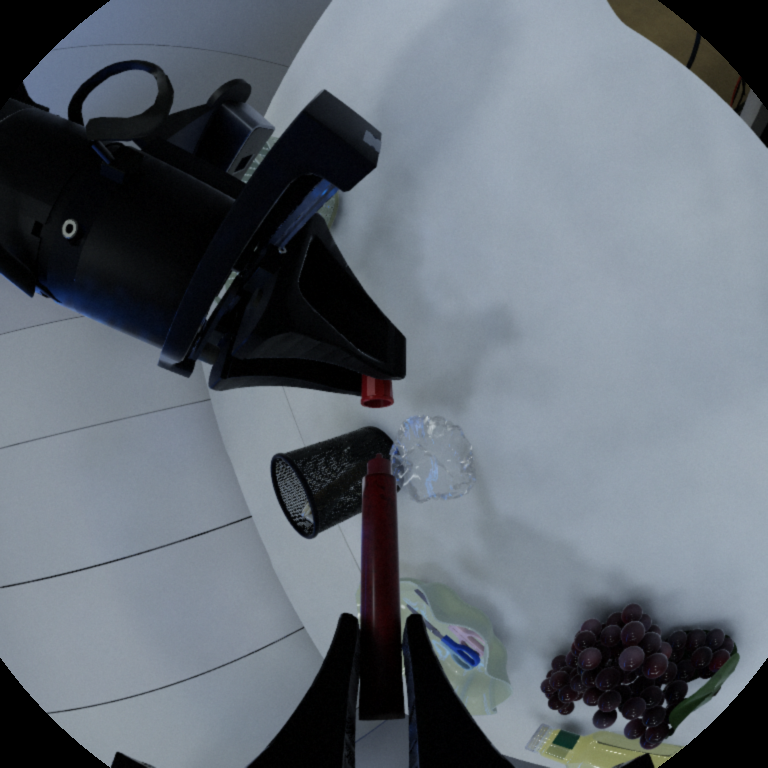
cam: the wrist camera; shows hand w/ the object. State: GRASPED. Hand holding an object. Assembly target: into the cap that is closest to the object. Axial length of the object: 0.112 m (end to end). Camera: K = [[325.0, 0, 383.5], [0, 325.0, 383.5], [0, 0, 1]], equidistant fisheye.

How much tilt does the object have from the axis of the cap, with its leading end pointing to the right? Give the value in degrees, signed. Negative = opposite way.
1

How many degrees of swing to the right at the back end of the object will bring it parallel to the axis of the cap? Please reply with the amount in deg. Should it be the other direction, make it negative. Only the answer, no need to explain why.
1

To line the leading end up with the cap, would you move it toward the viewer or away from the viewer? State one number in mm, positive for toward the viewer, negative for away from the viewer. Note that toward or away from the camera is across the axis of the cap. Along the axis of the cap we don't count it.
9.8

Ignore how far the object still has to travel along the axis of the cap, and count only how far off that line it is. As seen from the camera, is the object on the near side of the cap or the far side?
far

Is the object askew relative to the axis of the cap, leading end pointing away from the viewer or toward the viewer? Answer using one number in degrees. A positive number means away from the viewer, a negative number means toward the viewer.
22

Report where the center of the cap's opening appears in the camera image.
[377, 403]

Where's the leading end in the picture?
[379, 453]

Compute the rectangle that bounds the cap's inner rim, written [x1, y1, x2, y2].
[363, 399, 390, 407]

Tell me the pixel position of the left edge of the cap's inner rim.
[363, 403]

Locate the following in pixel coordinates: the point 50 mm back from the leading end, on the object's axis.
[380, 564]

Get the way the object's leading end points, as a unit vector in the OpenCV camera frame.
[-0.01, -0.74, 0.68]

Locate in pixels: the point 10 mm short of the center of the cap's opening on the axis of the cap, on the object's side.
[378, 425]

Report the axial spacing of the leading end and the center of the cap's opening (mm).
20.4 mm

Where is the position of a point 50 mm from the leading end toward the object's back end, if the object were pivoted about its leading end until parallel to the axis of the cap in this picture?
[383, 564]

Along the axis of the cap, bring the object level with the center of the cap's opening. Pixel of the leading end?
[377, 409]
